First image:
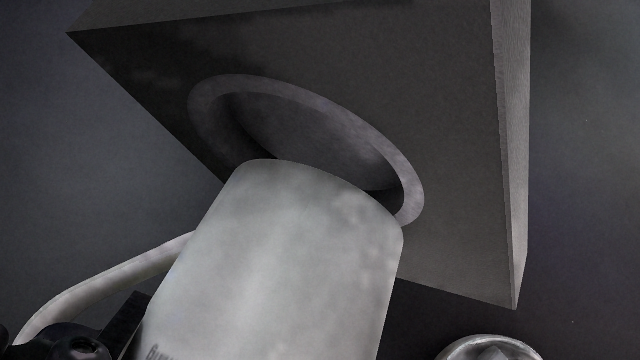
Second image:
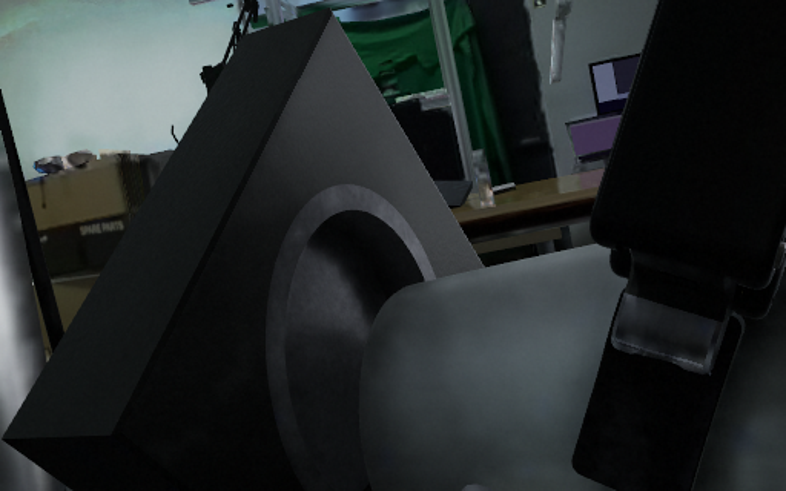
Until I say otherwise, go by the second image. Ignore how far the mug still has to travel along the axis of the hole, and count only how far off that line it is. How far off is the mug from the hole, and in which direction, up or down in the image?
17 mm down

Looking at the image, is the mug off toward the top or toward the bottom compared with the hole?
It's off toward the bottom of the image.

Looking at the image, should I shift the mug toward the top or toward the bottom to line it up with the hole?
Shift it toward the top of the image.

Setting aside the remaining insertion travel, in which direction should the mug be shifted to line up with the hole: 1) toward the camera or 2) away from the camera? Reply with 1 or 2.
1

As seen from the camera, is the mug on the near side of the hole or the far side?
far

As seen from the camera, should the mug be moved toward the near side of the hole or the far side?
near
